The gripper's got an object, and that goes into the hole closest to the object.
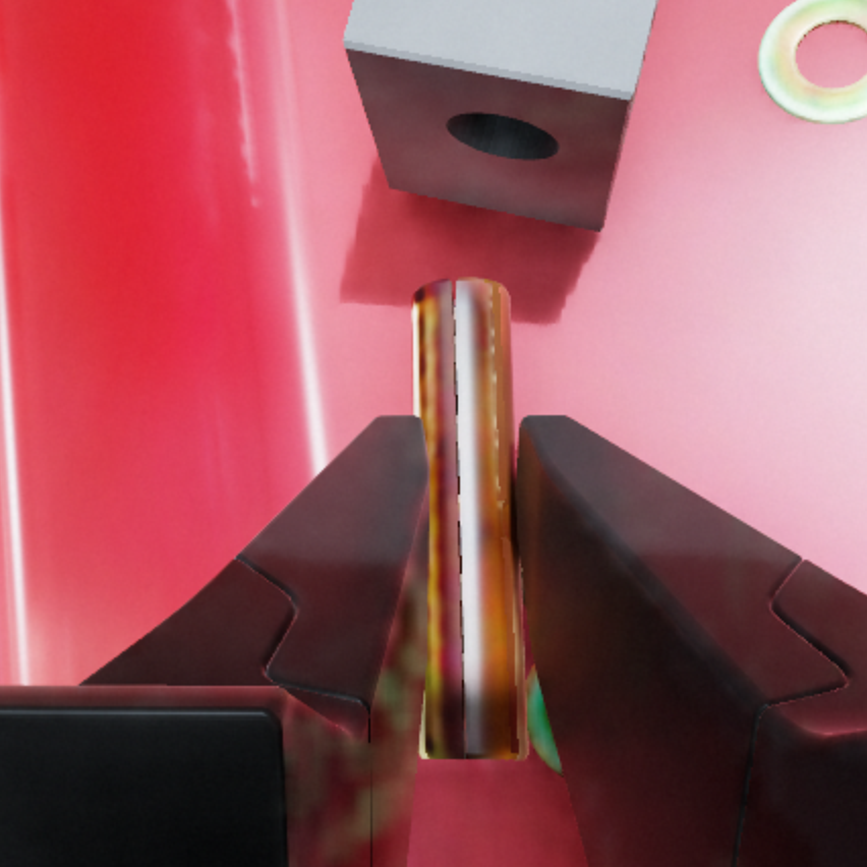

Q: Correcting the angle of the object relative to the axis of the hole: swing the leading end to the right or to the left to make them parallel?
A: right

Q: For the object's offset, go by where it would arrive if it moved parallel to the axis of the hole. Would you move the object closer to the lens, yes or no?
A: No

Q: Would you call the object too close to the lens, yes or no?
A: Yes

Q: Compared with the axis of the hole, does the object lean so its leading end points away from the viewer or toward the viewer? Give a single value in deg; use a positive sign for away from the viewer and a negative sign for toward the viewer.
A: +9

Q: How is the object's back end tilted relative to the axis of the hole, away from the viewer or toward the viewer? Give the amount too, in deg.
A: 9° toward
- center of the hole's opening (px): (502, 137)
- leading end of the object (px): (460, 293)
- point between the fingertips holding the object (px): (456, 472)
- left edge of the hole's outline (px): (446, 124)
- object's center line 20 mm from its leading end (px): (465, 499)
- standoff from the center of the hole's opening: 17.1 mm
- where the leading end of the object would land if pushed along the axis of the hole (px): (502, 128)
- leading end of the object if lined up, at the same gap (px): (460, 299)
